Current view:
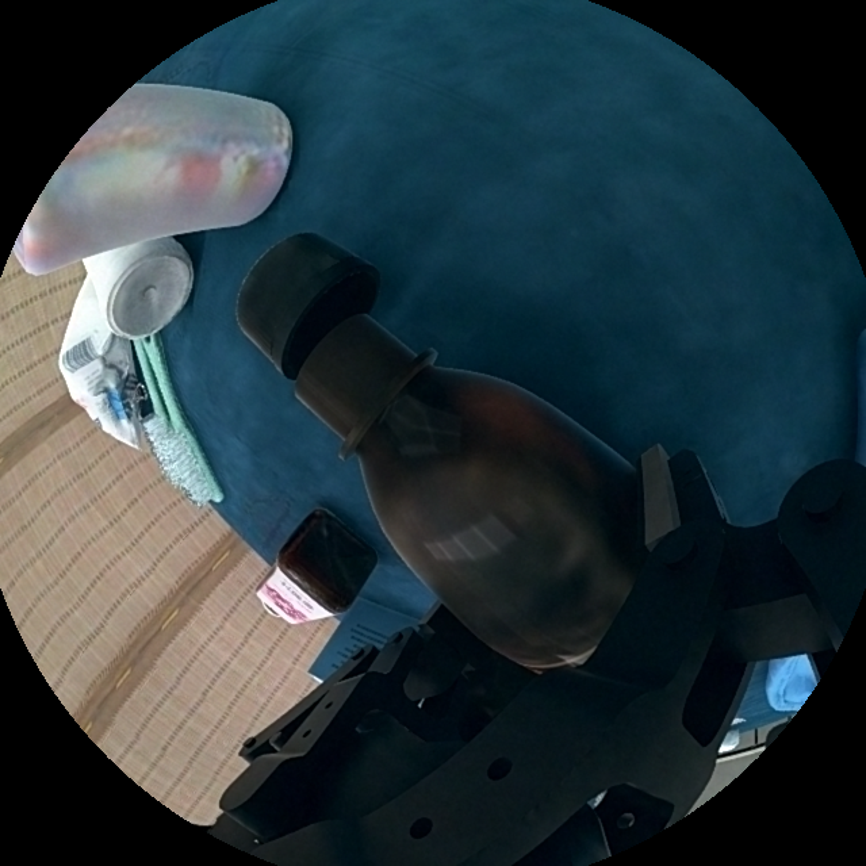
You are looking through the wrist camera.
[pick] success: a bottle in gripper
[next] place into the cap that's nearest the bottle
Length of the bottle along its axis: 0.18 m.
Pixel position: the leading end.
(333, 357)
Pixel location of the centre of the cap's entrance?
(334, 325)
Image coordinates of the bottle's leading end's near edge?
(315, 345)
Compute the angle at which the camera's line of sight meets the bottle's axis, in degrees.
70.5
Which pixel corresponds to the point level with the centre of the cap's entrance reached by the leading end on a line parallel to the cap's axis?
(324, 349)
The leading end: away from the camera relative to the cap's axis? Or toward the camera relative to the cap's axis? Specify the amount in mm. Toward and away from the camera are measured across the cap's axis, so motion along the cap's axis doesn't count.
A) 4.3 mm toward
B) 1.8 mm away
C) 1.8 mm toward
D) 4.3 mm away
D
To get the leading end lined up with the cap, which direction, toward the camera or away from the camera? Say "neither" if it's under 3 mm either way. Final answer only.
Toward
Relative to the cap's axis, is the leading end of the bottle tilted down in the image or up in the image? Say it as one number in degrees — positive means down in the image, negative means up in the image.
-1.3
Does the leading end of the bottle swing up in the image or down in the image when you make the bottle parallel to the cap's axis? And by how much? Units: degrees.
1.3 deg down
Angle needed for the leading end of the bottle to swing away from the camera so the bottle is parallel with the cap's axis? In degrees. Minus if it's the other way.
+0.7
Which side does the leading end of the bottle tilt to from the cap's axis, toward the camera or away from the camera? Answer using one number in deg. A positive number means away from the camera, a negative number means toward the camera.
-0.7
